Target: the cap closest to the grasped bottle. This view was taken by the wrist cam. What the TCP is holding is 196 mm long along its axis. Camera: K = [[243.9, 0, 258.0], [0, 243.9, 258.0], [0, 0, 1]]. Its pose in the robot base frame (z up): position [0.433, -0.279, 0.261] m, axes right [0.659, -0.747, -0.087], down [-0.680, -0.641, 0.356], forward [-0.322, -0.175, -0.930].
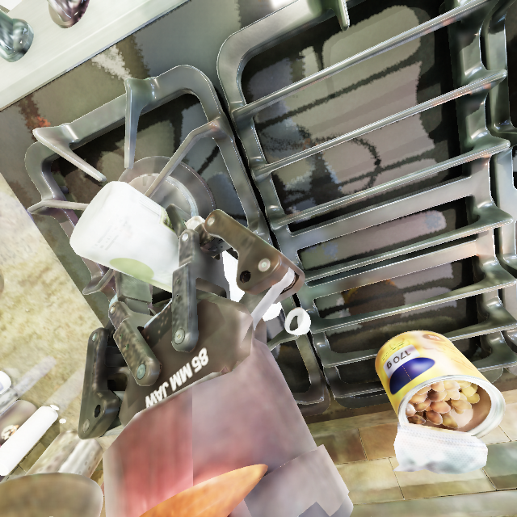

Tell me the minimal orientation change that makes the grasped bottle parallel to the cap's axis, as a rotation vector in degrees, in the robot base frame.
[-18, -2, 7]

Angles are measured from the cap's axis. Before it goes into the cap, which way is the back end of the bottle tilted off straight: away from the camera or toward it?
The back end is tilted 19° toward the camera.

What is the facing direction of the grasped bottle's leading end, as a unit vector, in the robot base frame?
[-0.12, -0.84, -0.53]

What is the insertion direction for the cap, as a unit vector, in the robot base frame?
[0.00, -0.97, -0.25]

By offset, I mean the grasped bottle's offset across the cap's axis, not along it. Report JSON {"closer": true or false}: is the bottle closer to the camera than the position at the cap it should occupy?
{"closer": false}

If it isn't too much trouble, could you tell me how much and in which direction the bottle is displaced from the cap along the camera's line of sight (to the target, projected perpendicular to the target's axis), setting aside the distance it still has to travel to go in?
12 mm away from the camera

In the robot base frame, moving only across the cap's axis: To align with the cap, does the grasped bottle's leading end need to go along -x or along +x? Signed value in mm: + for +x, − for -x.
8
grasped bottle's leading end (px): (272, 308)
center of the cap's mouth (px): (294, 319)
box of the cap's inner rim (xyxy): [285, 308, 303, 331]
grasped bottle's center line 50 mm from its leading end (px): (244, 293)
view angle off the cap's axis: 52 degrees
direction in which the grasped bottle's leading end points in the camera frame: [0.60, 0.43, 0.68]
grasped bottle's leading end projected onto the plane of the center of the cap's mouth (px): (287, 318)
